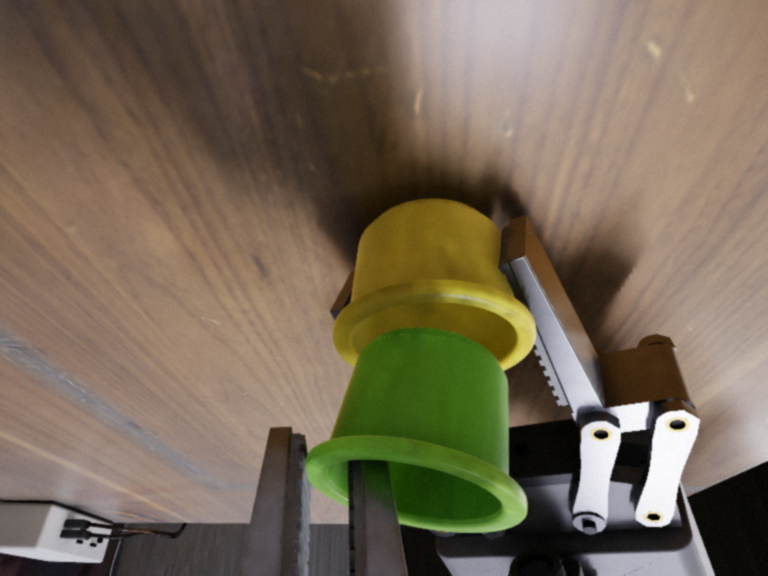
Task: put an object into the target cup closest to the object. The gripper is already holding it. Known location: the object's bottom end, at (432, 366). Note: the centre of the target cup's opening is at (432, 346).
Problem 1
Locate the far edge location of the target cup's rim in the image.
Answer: (434, 379)
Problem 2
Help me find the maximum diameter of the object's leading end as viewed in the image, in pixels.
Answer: 138 px
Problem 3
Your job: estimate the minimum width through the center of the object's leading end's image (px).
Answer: 69 px
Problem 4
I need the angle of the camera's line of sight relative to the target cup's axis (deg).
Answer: 63.4°
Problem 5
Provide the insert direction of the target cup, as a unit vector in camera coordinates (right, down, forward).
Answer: [0.01, -0.84, 0.55]
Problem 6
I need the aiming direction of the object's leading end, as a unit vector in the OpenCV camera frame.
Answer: [0.20, -0.77, 0.61]
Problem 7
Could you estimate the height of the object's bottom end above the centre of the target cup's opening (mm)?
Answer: 6.1 mm
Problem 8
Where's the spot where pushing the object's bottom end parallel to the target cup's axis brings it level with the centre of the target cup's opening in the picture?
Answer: (431, 345)
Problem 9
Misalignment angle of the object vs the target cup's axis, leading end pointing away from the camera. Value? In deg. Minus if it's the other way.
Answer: +6.3
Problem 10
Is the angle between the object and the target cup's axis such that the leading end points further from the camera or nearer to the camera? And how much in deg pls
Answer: Further, 6.3°
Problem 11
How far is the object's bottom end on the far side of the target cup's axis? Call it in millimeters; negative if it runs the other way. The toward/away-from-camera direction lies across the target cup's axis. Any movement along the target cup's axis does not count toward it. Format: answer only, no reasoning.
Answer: -0.2
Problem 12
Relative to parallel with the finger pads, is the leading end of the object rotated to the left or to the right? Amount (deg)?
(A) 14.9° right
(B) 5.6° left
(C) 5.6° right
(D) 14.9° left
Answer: A
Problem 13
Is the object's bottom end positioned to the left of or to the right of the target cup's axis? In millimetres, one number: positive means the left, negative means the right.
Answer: +0.3
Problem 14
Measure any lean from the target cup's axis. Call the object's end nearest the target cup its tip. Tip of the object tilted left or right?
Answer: Right
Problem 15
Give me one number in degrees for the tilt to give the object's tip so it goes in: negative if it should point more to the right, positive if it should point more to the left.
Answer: +10.3°
